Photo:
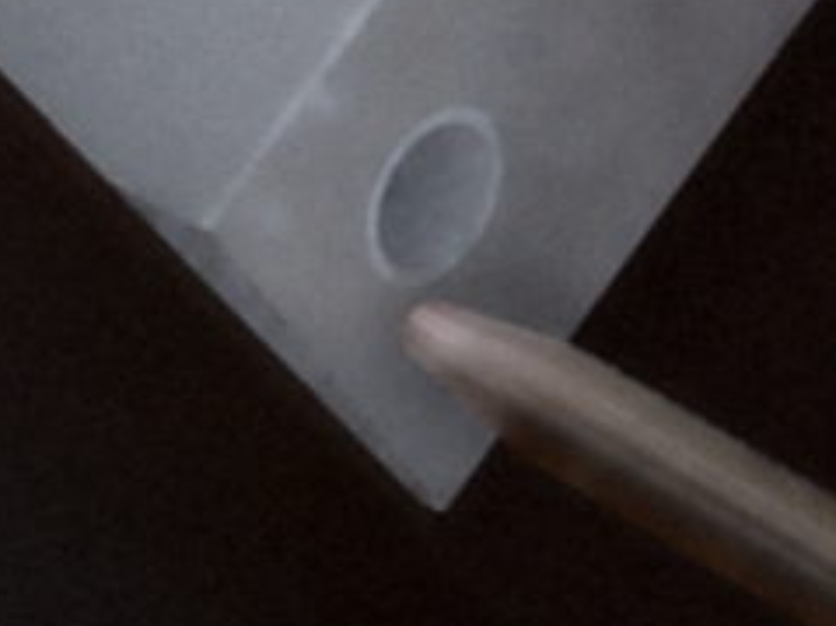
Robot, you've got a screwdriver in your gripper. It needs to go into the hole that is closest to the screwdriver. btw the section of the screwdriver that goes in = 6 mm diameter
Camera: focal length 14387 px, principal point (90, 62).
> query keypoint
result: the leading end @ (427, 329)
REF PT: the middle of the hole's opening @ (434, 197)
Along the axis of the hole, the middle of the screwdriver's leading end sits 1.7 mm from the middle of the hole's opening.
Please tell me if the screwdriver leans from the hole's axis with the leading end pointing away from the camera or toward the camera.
Away

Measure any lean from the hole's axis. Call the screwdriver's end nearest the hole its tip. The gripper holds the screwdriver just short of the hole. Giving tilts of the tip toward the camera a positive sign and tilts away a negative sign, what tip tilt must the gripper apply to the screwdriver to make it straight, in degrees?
+8°

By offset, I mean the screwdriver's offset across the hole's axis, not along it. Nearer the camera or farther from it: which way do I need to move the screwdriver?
Nearer the camera.

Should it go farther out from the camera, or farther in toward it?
Farther in toward the camera, 2.1 mm.
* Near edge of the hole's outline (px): (390, 174)
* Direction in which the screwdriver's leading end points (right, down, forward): [-0.59, -0.34, 0.73]
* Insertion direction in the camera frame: [-0.69, -0.35, 0.63]
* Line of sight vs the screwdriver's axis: 45°
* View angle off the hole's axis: 53°
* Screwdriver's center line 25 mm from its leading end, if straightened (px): (791, 516)
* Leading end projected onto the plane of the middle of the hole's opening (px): (402, 316)
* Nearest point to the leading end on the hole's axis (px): (459, 209)
